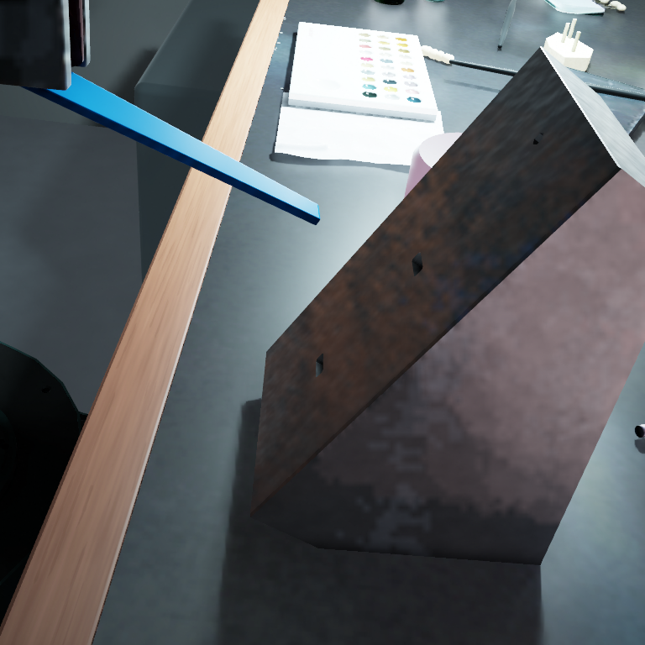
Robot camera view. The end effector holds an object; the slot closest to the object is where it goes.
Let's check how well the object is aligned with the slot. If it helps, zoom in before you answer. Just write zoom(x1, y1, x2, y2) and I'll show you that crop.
zoom(180, 80, 480, 380)
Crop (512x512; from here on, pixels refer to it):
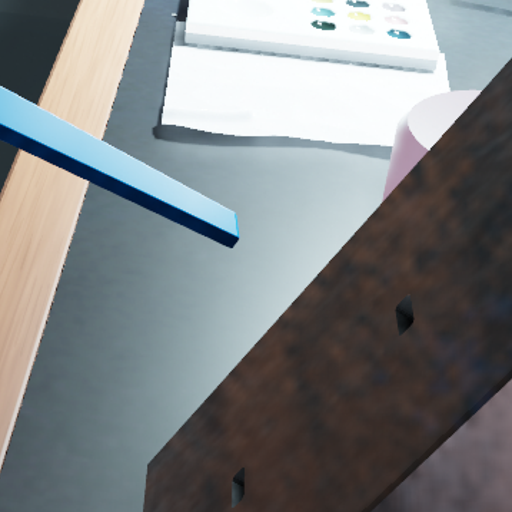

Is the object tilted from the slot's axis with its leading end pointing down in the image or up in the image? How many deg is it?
5.7° up

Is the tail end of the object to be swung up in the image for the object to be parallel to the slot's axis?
Yes

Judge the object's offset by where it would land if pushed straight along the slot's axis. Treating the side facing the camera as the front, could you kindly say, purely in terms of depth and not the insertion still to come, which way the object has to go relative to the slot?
Toward the front

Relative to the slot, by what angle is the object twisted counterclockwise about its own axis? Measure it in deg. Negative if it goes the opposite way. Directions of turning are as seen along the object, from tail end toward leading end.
-9.0

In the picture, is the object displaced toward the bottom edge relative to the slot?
Yes

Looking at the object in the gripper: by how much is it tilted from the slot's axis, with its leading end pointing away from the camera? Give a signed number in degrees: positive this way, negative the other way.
-1.2
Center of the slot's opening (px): (404, 314)
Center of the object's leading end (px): (237, 232)
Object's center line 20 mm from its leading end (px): (118, 172)
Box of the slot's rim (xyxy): [394, 292, 414, 337]
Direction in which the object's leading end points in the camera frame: [0.86, 0.39, 0.32]
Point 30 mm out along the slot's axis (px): (250, 213)
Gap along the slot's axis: 29.7 mm
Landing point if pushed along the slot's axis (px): (389, 330)
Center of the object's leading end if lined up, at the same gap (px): (252, 215)
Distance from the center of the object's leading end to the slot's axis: 3.7 mm
